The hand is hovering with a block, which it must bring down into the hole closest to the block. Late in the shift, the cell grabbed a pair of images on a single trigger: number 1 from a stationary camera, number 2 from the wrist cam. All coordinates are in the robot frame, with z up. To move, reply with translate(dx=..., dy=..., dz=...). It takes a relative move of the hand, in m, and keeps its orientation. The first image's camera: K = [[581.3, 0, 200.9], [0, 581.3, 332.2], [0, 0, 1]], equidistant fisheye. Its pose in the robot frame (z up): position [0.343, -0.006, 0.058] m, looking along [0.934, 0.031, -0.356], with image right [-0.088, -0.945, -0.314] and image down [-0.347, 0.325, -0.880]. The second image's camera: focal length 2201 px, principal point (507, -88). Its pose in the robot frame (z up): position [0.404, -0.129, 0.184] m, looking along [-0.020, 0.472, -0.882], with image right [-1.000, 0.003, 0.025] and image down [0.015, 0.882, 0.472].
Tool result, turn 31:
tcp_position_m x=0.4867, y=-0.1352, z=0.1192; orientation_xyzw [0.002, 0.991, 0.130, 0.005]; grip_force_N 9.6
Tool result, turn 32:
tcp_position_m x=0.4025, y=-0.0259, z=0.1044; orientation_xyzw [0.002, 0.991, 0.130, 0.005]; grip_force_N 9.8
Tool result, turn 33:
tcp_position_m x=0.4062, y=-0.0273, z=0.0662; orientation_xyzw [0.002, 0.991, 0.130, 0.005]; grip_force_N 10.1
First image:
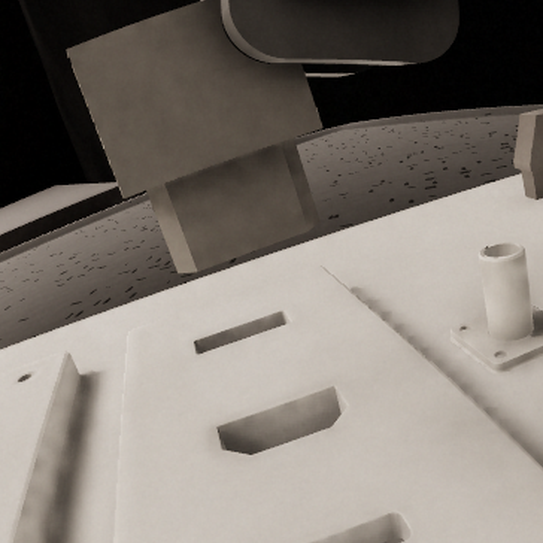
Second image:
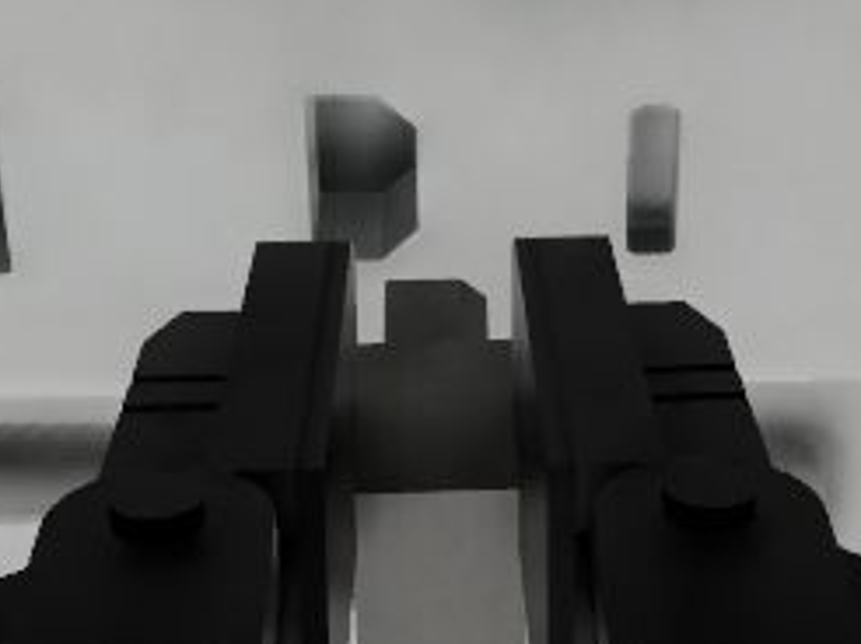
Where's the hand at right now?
x=0.4062, y=-0.0273, z=0.0662

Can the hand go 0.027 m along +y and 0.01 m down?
translate(dx=0.0000, dy=0.0270, dz=-0.0100)

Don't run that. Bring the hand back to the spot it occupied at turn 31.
translate(dx=0.0805, dy=-0.1079, dz=0.0530)

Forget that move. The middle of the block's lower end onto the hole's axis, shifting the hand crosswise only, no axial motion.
translate(dx=0.0072, dy=0.0017, dz=0.0000)
